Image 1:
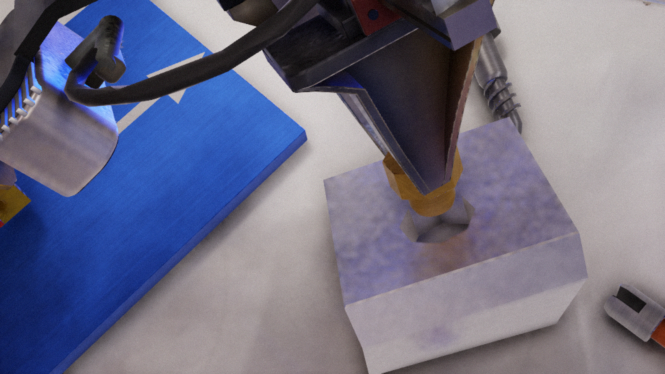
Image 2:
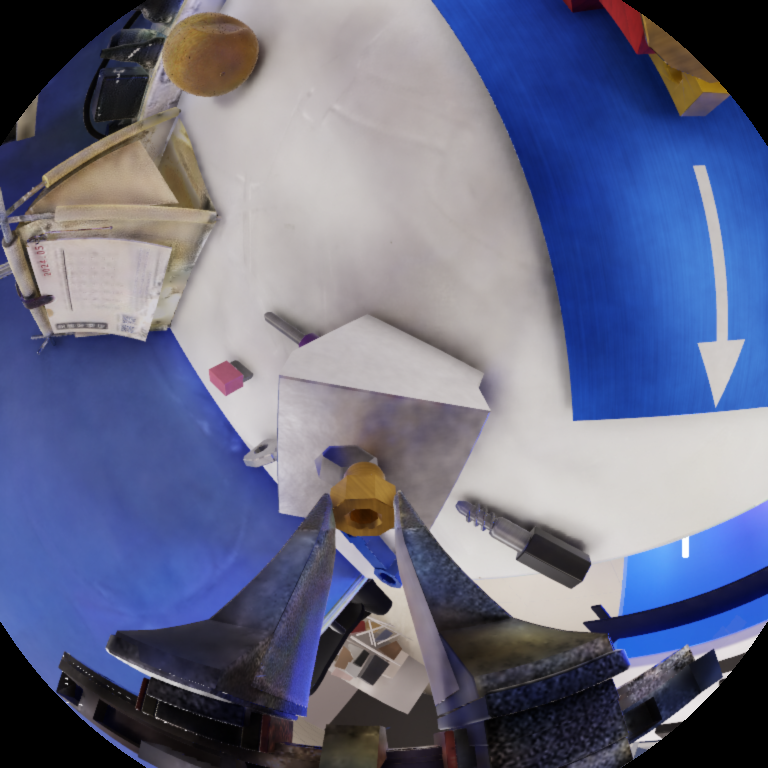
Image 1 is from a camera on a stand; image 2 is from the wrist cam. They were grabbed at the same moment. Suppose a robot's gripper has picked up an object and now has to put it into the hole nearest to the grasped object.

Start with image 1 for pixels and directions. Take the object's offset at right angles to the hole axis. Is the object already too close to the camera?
No

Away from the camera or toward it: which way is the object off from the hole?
away

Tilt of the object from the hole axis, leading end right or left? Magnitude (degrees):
left, 1°

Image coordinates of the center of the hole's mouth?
(436, 218)

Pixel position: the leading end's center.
(434, 204)

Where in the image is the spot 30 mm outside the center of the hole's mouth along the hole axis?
(413, 145)

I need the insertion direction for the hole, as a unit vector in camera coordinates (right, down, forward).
[0.32, 0.77, 0.55]

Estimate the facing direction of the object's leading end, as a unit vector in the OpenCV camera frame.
[0.30, 0.79, 0.54]

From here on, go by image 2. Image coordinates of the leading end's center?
(364, 473)

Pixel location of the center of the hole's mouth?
(346, 468)

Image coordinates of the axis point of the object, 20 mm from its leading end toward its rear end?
(363, 514)

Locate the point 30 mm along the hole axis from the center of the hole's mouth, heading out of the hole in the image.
(341, 533)

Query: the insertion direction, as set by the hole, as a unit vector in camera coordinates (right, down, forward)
[-0.02, -0.49, 0.87]

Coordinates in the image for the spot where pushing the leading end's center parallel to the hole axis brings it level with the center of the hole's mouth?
(364, 472)

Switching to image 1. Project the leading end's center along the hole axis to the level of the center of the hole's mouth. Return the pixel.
(434, 205)

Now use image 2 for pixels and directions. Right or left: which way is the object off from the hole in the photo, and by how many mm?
Right, 7 mm

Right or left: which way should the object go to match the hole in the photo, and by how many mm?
Left, 7 mm

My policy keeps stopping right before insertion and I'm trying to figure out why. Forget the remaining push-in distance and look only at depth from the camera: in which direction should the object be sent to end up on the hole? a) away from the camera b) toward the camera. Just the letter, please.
b

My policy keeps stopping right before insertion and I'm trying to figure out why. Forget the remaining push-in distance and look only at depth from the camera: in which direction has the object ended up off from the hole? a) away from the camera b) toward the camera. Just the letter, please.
a
